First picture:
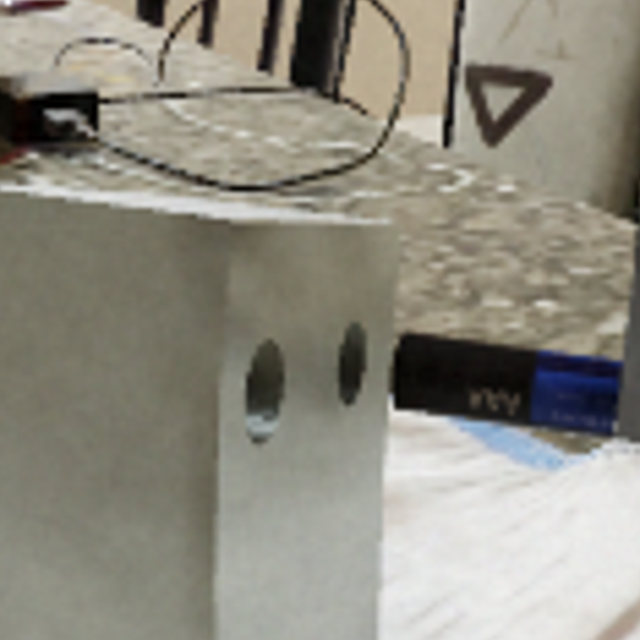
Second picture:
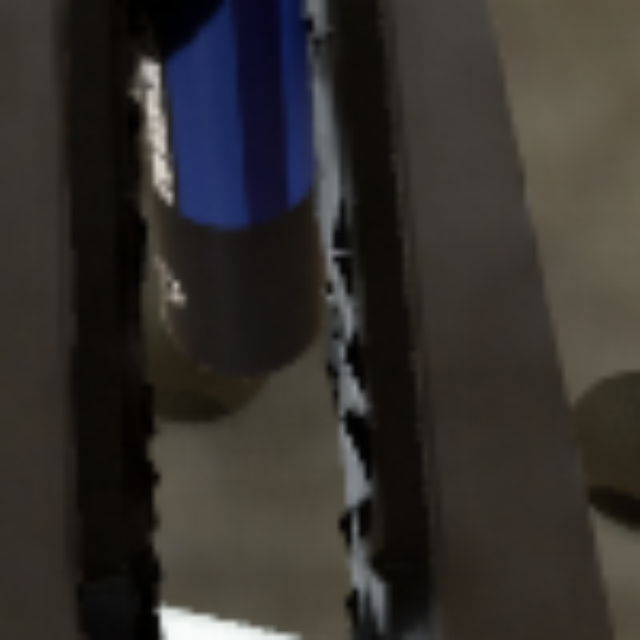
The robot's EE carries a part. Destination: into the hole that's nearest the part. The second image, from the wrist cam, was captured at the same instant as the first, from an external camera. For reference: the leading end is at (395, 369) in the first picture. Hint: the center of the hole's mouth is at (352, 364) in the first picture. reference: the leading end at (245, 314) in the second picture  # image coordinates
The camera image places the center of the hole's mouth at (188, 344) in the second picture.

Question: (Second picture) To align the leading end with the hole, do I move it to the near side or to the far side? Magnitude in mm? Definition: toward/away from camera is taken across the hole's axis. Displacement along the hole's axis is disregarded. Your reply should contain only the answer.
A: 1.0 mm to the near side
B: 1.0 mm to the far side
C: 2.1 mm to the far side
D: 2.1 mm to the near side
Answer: B
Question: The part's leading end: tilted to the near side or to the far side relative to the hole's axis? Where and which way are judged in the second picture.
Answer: near side
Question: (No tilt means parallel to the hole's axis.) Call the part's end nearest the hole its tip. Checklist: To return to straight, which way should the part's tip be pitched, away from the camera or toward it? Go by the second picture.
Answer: The tip should be pitched 3° away from the camera.
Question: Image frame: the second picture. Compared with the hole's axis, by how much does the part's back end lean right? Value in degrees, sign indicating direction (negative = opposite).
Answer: -6
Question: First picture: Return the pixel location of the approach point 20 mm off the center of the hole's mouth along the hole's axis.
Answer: (499, 382)
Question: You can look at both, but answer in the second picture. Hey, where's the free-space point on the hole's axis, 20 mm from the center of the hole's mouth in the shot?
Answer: (203, 191)
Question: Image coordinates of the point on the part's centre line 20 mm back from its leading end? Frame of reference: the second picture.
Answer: (231, 134)
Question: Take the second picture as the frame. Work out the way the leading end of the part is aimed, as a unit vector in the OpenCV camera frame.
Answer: [0.03, 0.58, 0.81]
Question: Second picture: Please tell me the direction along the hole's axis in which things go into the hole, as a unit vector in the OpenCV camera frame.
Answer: [-0.08, 0.53, 0.84]
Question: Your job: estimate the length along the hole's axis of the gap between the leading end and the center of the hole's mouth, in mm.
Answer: 6.9
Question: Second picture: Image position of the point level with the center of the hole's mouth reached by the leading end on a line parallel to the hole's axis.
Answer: (239, 364)
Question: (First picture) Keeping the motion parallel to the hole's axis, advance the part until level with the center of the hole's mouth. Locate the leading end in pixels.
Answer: (344, 362)
